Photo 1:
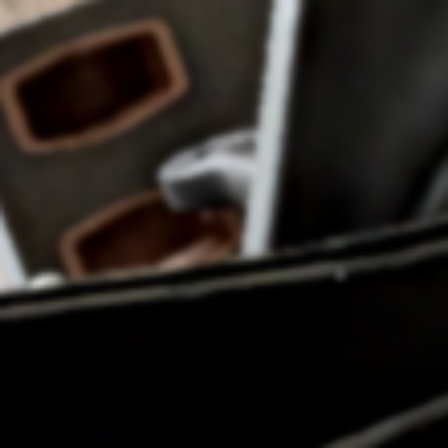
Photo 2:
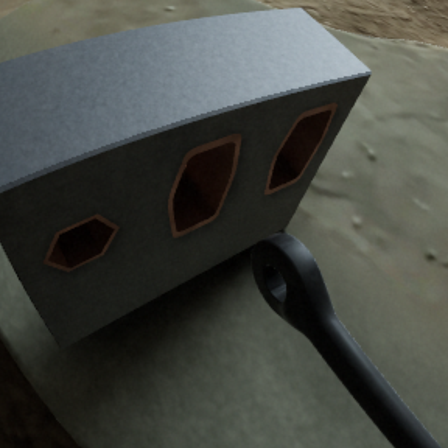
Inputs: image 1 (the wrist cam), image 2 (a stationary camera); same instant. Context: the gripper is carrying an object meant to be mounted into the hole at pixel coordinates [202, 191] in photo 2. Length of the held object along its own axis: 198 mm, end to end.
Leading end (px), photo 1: (206, 164)
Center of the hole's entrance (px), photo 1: (154, 242)
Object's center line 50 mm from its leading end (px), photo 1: (336, 185)
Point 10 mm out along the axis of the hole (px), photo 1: (168, 247)
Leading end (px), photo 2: (262, 241)
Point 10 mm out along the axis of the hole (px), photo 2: (230, 230)
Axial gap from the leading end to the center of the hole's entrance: 11.5 mm
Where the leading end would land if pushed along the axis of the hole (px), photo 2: (231, 202)
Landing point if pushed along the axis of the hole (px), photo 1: (188, 162)

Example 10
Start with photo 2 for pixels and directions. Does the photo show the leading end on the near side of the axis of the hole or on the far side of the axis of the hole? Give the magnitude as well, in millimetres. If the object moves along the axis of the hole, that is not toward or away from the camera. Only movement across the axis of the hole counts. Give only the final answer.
Far side, 12.9 mm

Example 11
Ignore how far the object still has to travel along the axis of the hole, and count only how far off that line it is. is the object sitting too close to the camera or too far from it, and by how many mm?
too far from the camera, 12.9 mm

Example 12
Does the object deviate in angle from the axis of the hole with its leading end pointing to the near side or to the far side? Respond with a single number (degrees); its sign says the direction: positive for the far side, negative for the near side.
-1

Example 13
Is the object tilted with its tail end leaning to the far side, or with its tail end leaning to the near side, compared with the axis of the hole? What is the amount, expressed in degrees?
Far side, 1°

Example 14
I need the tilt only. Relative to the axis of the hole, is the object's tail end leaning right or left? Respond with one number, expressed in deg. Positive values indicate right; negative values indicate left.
-3
